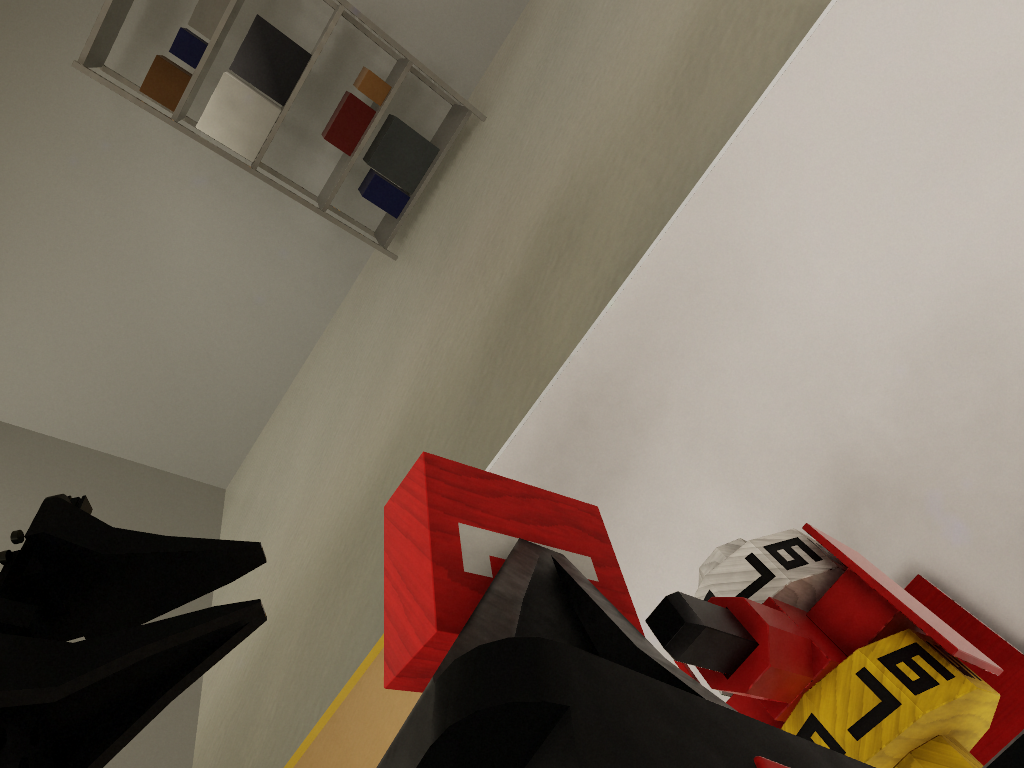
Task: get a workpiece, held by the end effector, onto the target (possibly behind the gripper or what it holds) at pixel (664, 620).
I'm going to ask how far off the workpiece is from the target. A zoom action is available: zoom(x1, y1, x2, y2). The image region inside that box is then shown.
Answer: zoom(440, 438, 770, 768)
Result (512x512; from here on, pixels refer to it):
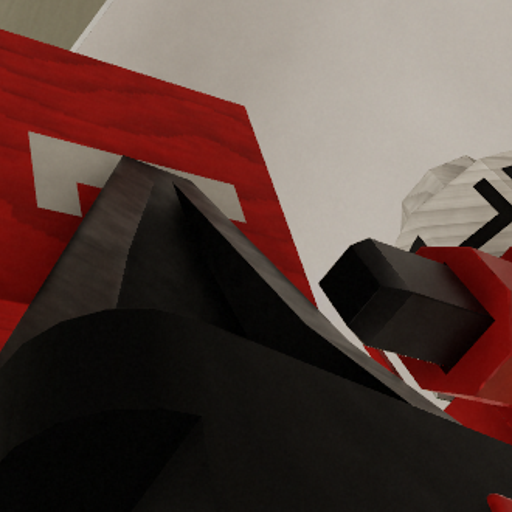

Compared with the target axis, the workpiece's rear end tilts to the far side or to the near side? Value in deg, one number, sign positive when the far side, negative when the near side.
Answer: 6

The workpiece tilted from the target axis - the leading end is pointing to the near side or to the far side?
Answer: Near side

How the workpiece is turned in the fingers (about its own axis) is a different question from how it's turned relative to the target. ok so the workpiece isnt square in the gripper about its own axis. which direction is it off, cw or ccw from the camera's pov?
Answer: cw

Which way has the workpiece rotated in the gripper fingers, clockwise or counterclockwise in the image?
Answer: Clockwise

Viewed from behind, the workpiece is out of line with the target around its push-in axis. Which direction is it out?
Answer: Clockwise

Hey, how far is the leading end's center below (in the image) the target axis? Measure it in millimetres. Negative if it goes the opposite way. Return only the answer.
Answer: 0

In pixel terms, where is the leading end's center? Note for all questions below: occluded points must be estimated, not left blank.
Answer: (245,251)

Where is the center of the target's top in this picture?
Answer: (348,283)

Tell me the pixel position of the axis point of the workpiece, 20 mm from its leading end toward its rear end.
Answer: (133,227)

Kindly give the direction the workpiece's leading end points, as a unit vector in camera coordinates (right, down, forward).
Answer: [0.83, 0.34, 0.45]

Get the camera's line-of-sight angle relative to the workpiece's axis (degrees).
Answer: 50°

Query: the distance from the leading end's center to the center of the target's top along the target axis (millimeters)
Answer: 25 mm

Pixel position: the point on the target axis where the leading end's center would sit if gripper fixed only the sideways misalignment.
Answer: (245,252)

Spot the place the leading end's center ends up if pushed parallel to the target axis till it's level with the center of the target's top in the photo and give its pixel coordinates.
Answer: (348,283)

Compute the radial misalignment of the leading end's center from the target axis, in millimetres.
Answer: 0 mm
